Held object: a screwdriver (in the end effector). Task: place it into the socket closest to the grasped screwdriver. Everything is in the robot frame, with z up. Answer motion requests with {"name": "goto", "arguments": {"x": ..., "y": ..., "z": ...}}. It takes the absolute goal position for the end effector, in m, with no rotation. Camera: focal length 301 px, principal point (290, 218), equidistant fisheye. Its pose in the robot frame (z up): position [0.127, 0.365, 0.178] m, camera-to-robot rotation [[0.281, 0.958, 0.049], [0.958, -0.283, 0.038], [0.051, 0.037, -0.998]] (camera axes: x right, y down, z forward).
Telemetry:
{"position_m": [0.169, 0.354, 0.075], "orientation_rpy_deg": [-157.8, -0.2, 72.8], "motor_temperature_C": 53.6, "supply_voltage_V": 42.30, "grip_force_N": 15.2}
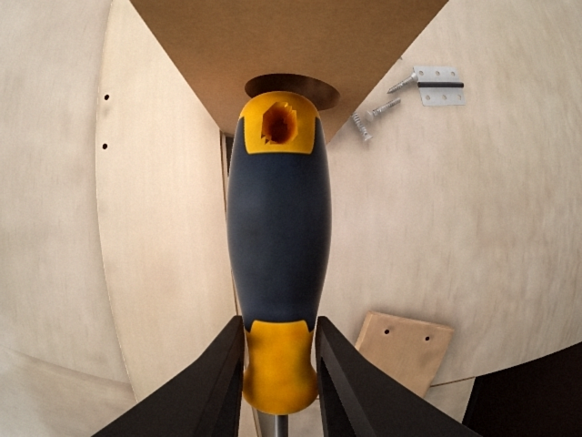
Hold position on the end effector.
{"name": "goto", "arguments": {"x": 0.169, "y": 0.354, "z": 0.075}}
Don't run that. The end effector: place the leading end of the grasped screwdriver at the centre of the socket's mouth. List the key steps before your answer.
Now at [0.169, 0.354, 0.075]
Move by [0.001, 0.004, 0.000]
x: 0.169 + 0.001 = 0.170
y: 0.354 + 0.004 = 0.358
z: 0.075 + 0.000 = 0.075
So: {"name": "goto", "arguments": {"x": 0.170, "y": 0.358, "z": 0.075}}
